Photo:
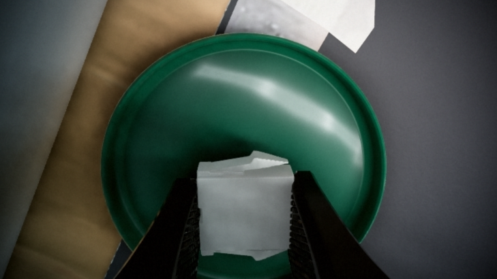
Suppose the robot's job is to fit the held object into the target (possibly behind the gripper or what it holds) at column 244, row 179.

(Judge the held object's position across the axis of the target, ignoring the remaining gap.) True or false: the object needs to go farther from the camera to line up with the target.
False

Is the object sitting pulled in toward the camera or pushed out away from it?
Pushed out away from the camera, 4.1 mm.
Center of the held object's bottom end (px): [245, 200]
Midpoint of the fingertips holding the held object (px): [244, 197]
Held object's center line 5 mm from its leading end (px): [246, 207]
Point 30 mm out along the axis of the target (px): [245, 227]
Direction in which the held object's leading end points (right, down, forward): [-0.02, -0.27, 0.96]
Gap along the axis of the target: 6.0 mm
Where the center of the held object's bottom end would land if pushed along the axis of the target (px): [245, 192]
